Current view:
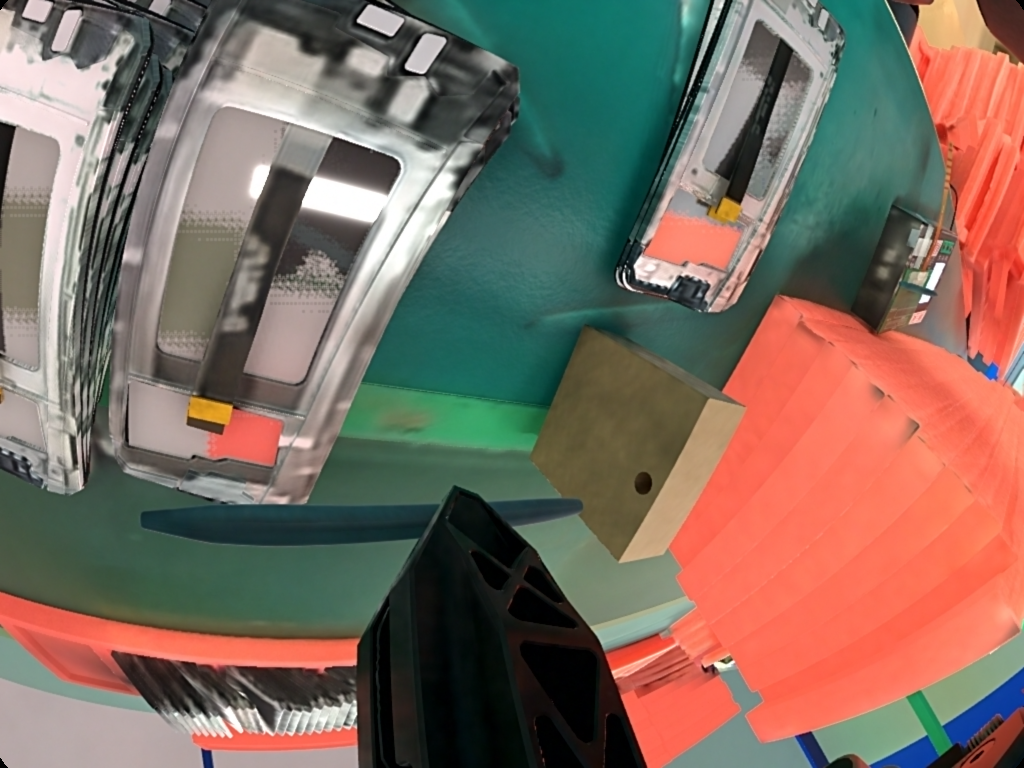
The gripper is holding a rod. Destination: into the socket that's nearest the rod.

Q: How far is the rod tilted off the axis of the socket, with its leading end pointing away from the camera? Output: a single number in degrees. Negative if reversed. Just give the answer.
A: 20
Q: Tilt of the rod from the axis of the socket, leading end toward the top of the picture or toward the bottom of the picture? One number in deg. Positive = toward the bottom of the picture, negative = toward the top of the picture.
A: -2
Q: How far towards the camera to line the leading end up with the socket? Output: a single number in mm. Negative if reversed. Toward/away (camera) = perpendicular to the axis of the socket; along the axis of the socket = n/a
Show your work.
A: Leading end at [577, 506], socket at [643, 483]
Gap along the axis ≈ 32.6 mm
Pushed straight in, it lands at [645, 502]
Its miss has a component of 1.9 px nearer to the camera
Scale that way ≈ 2.13 px/mm
Offset = 1.9 / 2.13 = 0.9 mm
Answer: -0.9
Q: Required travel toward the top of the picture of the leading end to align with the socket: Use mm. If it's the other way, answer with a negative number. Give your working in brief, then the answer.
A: Leading end at [577, 506], socket at [643, 483]
Gap along the axis ≈ 32.6 mm
Pushed straight in, it lands at [645, 502]
Its miss has a component of 19.6 px toward the bottom of the picture
Scale that way ≈ 2.78 px/mm
Offset = 19.6 / 2.78 = 7.1 mm
Answer: 7.1
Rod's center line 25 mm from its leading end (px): [531, 511]
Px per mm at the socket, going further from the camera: 2.1
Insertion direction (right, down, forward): [0.84, 0.15, 0.53]
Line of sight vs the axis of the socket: 40°
